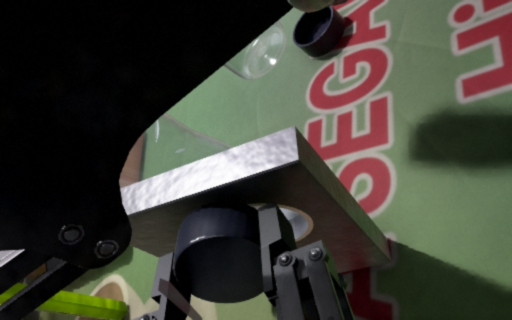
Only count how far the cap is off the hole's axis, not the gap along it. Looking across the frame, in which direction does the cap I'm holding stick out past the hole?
To the left.

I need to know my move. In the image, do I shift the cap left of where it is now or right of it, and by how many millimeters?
Right of it, 13 mm

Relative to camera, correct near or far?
Far

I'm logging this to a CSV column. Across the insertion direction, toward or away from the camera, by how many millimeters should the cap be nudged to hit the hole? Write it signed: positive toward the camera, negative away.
-10

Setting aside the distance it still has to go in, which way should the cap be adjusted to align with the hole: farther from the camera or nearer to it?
Farther

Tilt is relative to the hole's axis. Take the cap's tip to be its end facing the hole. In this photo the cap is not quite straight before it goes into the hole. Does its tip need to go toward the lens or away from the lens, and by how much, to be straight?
Toward the lens, 22°

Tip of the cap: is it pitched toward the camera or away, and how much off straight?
Away, 22°

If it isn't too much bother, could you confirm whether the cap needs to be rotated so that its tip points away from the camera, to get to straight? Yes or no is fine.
No
